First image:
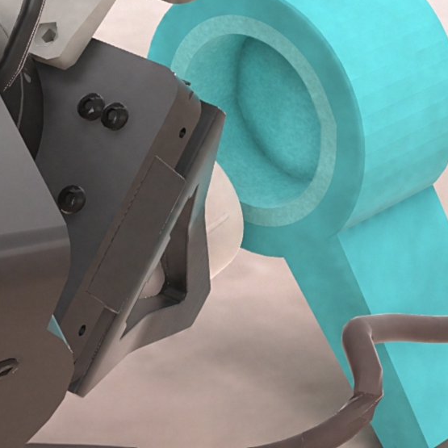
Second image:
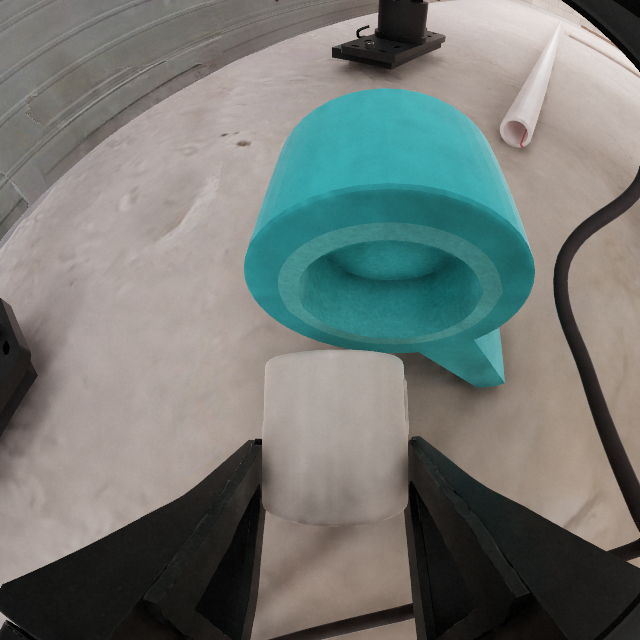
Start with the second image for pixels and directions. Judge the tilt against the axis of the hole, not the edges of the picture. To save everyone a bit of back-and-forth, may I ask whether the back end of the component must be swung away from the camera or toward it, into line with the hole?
Toward

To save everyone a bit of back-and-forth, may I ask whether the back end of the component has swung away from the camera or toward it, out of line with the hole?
Away

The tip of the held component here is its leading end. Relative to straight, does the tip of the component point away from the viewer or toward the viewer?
toward

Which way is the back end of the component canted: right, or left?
It's canted right.

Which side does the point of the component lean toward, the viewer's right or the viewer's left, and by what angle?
The viewer's left, 6°

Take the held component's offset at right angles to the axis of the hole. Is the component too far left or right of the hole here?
left

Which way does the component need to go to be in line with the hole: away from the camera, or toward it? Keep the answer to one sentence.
It needs to go toward the camera.
